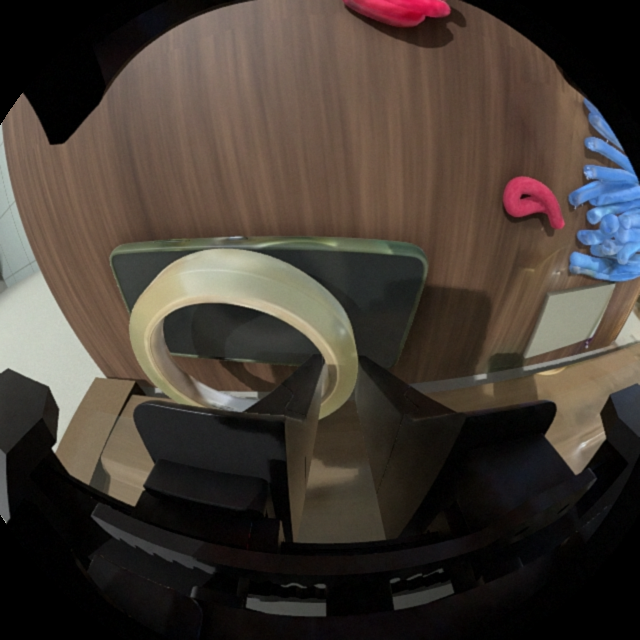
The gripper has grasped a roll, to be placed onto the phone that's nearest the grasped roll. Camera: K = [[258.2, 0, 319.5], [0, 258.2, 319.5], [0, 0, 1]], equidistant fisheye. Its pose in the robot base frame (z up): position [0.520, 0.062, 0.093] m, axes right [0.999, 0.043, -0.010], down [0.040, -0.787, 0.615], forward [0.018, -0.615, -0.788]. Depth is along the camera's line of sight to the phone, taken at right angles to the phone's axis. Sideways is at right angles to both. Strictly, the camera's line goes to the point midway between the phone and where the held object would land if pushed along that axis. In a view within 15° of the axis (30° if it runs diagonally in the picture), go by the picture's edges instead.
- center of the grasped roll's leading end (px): [239, 351]
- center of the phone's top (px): [252, 315]
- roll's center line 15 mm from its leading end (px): [232, 377]
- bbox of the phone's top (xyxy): [105, 251, 434, 371]
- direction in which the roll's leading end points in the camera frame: [0.00, -0.63, 0.78]
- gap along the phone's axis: 20.5 mm
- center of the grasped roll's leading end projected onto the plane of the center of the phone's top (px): [249, 323]
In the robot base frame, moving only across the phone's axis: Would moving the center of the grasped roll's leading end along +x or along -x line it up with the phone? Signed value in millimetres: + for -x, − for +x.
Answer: -2.2
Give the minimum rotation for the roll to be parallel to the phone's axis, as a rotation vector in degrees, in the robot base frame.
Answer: [-1, -1, 0]
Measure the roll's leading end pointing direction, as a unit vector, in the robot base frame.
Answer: [-0.01, 0.02, -1.00]
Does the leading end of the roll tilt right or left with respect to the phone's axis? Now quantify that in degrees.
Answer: left, 1.1°
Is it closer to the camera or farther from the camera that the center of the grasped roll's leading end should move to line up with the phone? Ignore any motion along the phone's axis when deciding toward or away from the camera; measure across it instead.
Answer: closer
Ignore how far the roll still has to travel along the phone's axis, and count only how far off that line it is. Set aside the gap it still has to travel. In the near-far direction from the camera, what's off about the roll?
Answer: It's too far from the camera.
